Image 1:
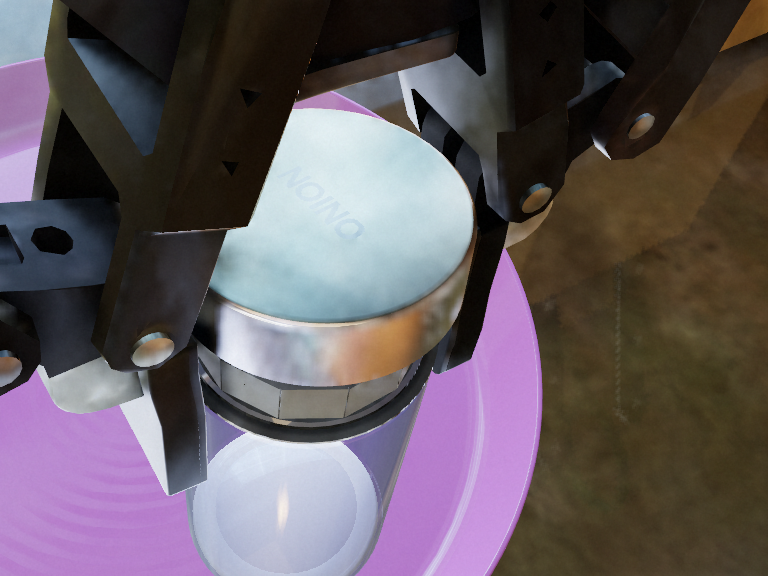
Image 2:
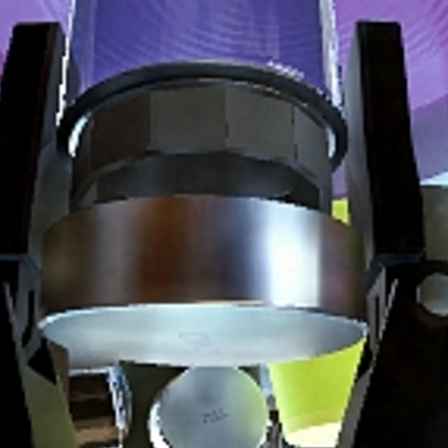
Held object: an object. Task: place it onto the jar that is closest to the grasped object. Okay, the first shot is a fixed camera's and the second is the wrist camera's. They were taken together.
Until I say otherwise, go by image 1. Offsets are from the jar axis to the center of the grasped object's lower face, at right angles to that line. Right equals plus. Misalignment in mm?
0.8 mm
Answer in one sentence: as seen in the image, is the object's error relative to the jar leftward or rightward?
Its error is rightward.
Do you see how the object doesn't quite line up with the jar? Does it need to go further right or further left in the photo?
It needs to go further left.
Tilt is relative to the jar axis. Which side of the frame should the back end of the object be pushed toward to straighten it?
Right
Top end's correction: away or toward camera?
toward
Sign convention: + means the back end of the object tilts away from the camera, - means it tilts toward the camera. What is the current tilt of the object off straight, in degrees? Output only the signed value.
+7
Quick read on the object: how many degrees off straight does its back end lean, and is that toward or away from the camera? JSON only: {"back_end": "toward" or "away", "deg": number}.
{"back_end": "away", "deg": 7}
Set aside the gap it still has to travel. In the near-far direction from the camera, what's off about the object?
It's too near the camera.
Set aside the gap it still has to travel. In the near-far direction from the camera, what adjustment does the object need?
Move it farther from the camera.
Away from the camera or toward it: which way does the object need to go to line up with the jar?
away
